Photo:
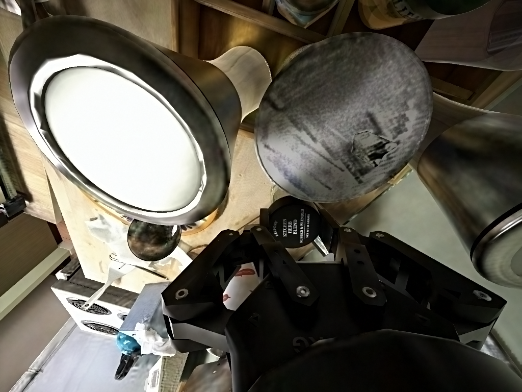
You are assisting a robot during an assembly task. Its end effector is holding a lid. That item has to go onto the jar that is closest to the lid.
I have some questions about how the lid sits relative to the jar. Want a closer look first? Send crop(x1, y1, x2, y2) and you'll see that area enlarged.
crop(240, 160, 340, 260)
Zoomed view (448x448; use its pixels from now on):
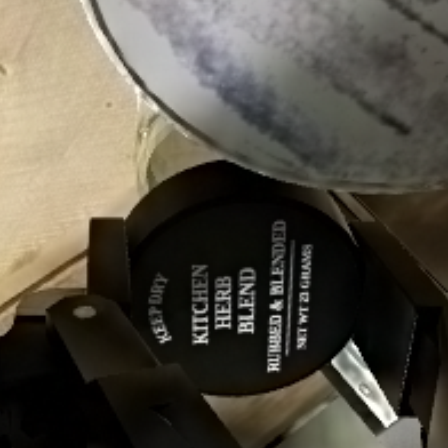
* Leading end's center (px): [230, 262]
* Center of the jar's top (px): [230, 183]
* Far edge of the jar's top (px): [231, 251]
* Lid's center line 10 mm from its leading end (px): [238, 291]
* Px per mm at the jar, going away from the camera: 3.3
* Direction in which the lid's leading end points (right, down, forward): [0.00, -0.46, 0.89]
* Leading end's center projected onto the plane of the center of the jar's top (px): [229, 182]
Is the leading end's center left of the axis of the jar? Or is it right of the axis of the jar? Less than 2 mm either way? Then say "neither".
neither
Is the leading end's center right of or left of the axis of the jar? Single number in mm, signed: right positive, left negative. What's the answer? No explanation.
0
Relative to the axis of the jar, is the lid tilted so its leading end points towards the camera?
No
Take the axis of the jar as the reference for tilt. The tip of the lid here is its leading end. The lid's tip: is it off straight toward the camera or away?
Away, by 11°.
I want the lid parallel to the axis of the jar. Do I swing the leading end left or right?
Right
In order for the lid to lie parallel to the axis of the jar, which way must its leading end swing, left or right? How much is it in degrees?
8 degrees right
